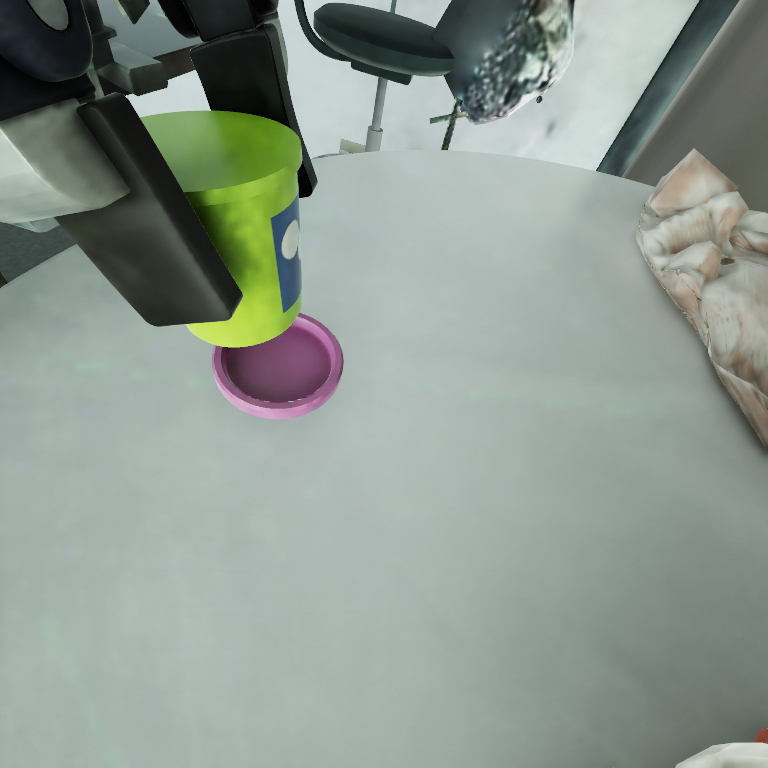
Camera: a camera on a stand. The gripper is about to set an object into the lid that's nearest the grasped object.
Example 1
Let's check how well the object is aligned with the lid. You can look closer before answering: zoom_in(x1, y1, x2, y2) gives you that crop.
zoom_in(30, 120, 400, 490)
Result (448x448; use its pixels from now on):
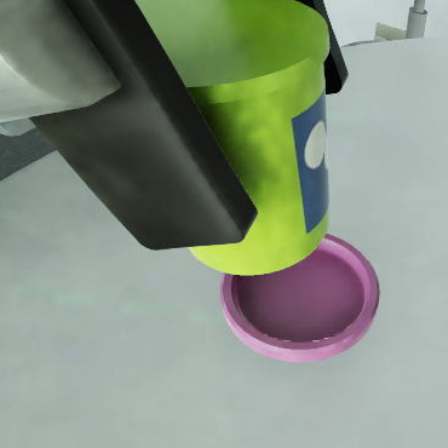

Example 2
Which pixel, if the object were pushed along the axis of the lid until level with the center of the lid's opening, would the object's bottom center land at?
(270,285)

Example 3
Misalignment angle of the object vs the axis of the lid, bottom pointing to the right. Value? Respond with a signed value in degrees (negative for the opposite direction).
+6

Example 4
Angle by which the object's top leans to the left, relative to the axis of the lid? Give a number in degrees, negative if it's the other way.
+6

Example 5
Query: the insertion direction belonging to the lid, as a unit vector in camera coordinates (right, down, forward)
[-0.18, 0.59, 0.78]

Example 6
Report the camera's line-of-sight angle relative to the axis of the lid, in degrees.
41°

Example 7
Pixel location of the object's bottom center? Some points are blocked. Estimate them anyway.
(261,226)

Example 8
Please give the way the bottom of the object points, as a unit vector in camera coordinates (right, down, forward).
[-0.07, 0.63, 0.77]

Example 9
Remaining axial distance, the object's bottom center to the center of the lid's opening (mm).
23.7 mm

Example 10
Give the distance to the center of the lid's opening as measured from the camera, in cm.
14.3 cm

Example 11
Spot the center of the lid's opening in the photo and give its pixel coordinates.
(301,283)

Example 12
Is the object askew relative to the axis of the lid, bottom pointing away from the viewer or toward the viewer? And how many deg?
Toward, 4°

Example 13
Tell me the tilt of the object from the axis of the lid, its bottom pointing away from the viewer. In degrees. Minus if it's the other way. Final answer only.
-4

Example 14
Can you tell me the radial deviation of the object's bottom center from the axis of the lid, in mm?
9.4 mm
